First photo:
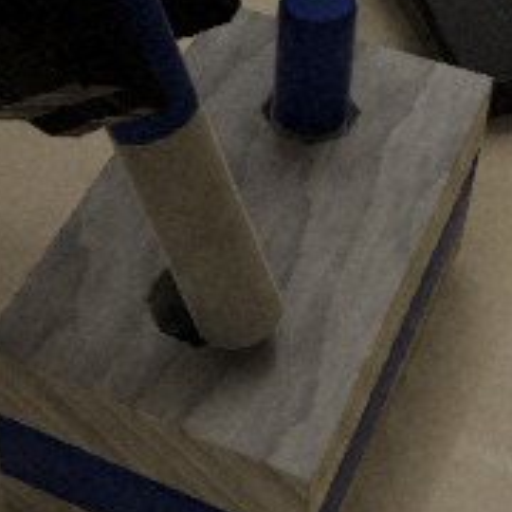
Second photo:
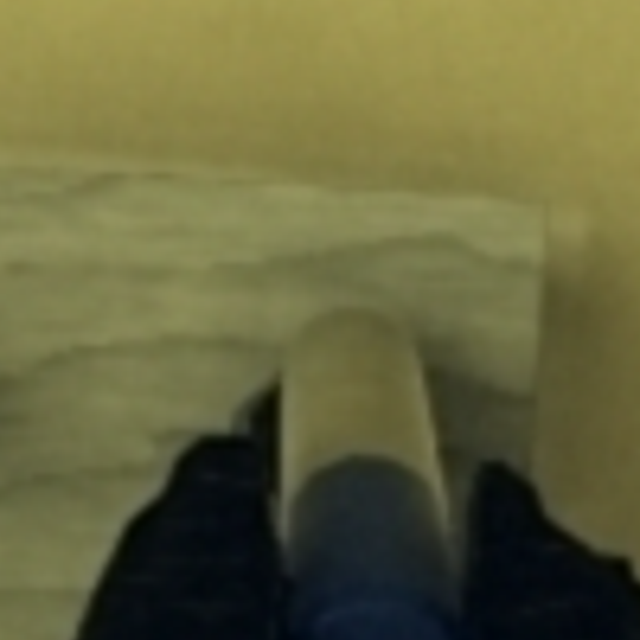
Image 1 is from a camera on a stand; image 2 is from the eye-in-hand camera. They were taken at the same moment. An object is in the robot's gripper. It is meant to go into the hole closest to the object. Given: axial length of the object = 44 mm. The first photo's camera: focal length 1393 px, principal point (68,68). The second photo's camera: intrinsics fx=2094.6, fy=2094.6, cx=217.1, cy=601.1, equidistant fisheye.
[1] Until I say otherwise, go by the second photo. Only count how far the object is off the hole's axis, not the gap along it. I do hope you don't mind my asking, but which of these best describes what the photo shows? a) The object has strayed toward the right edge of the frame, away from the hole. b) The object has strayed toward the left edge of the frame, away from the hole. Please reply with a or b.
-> a
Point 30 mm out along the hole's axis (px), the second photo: (311,463)
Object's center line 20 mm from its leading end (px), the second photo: (361,482)
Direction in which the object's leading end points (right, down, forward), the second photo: [0.03, -0.43, 0.90]
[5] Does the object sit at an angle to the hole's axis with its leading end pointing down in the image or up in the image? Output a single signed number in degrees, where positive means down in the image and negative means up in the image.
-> -20
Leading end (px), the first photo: (241,317)
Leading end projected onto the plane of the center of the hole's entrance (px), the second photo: (349,369)
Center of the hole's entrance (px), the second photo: (310,450)
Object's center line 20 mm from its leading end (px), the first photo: (177,170)
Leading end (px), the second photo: (350,369)
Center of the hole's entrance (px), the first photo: (199,301)
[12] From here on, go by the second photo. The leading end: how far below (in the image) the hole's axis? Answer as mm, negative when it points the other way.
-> -5.4
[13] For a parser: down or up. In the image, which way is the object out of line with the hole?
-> up
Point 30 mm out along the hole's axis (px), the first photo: (202,88)
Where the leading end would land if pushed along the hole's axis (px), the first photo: (240,335)
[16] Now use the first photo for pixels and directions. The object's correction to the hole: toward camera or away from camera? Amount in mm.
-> Away from camera, 4.2 mm.
